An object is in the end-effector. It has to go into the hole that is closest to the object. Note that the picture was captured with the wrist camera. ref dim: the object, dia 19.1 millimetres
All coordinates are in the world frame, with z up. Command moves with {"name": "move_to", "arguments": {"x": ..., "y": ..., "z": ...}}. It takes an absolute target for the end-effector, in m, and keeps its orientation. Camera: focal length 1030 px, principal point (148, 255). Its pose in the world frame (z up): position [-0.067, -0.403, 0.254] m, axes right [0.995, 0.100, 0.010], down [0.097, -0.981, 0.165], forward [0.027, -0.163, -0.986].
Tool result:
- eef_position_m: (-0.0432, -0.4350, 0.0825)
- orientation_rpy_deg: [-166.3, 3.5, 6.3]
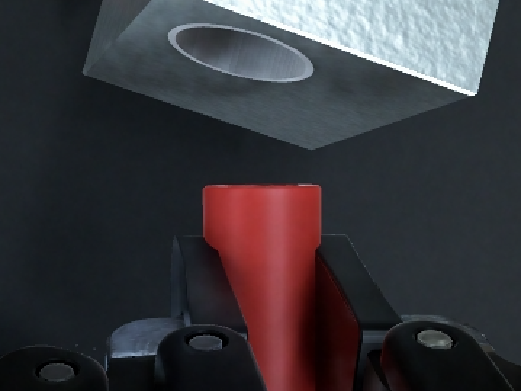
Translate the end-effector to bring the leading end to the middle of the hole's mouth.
{"name": "move_to", "arguments": {"x": -0.0478, "y": -0.4141, "z": 0.0695}}
